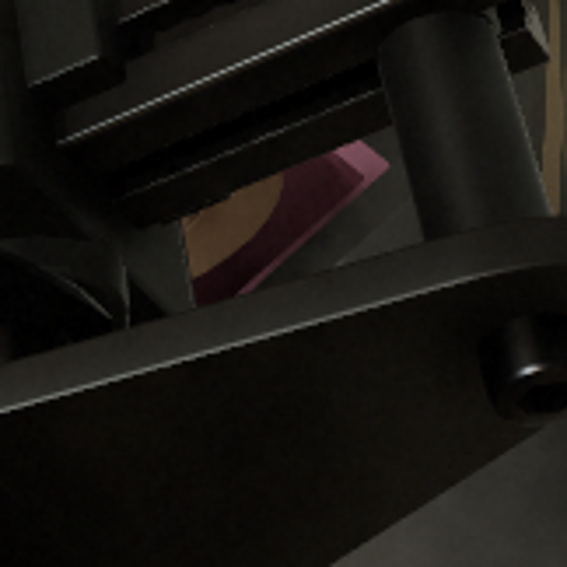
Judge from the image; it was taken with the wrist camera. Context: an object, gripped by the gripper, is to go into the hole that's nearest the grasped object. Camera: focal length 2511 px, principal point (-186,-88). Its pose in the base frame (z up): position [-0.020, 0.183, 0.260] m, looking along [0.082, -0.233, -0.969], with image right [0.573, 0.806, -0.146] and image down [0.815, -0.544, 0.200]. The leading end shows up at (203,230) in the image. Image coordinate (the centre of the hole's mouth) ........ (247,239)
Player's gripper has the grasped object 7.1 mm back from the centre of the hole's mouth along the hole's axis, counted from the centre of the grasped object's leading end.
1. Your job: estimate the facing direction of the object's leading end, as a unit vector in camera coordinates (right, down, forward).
[0.53, 0.39, 0.75]
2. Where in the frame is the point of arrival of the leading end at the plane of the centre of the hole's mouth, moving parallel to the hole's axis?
(239,276)
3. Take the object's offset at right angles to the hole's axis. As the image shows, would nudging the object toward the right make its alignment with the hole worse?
No
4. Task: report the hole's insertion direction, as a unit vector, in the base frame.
[0.91, -0.03, -0.42]
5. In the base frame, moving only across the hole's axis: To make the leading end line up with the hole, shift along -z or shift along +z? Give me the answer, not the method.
-z
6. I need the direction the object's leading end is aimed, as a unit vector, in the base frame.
[0.69, 0.04, -0.73]
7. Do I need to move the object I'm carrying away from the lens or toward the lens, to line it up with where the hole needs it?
I need to move it away from the lens.
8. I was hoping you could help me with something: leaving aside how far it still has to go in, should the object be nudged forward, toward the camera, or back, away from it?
back
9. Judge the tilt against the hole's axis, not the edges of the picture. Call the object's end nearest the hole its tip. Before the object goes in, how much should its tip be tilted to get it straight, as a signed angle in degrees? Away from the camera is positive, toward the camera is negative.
-21°
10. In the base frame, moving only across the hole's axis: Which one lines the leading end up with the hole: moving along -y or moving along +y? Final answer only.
+y
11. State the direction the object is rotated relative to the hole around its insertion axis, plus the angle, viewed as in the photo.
clockwise, 16°
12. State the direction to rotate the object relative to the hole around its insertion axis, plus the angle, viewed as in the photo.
counterclockwise, 16°
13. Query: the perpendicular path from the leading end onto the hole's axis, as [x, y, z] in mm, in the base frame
[-1.6, 2.0, -3.6]
